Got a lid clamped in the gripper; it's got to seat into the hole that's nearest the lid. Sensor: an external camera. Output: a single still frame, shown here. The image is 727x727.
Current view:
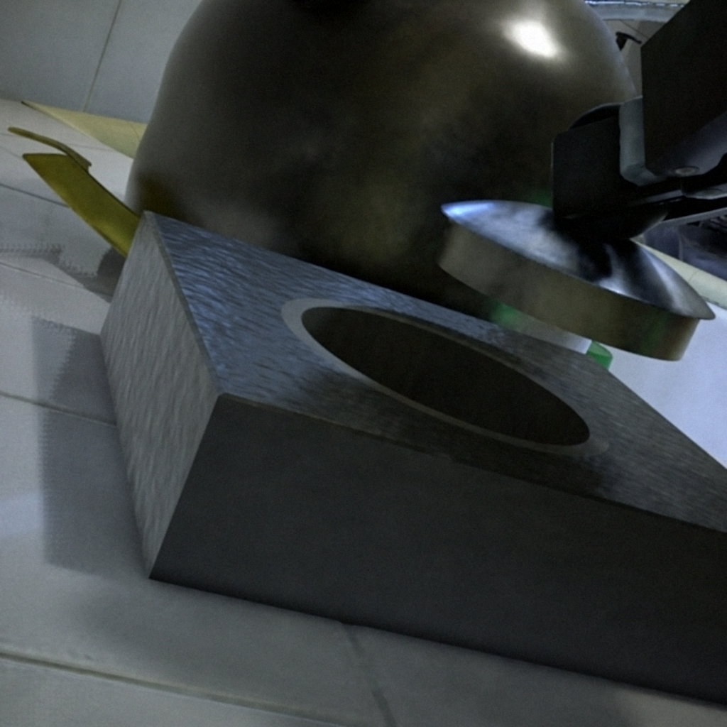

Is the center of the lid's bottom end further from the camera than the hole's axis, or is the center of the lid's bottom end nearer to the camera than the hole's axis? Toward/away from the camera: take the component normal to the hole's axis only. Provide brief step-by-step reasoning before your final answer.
Bottom at (557, 305), hole at (446, 371)
Gap along the axis ≈ 22.1 mm
Pushed straight in, it lands at (523, 382)
Its miss has a component of 20.9 px further from the camera
Scale that way ≈ 0.86 px/mm
Offset = 20.9 / 0.86 = 24.3 mm
Final answer: further
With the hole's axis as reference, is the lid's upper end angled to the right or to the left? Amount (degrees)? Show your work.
Bottom at (557, 305)
20 mm back along its center line: (588, 233)
If it were straight, that would be at (589, 233)
The difference has a component of 1.4 px to the left
At about 3.98 px/mm, that's 1.4 / 3.98 = 0.4 mm
Its upper end leans asin(0.4 / 20) = 1° that way, so its bottom points to the right
Final answer: left, 1°
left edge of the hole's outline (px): (304, 310)
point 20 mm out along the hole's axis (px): (477, 297)
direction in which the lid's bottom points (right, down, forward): [-0.35, 0.91, 0.23]
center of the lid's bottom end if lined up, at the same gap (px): (481, 289)
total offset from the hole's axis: 30.7 mm
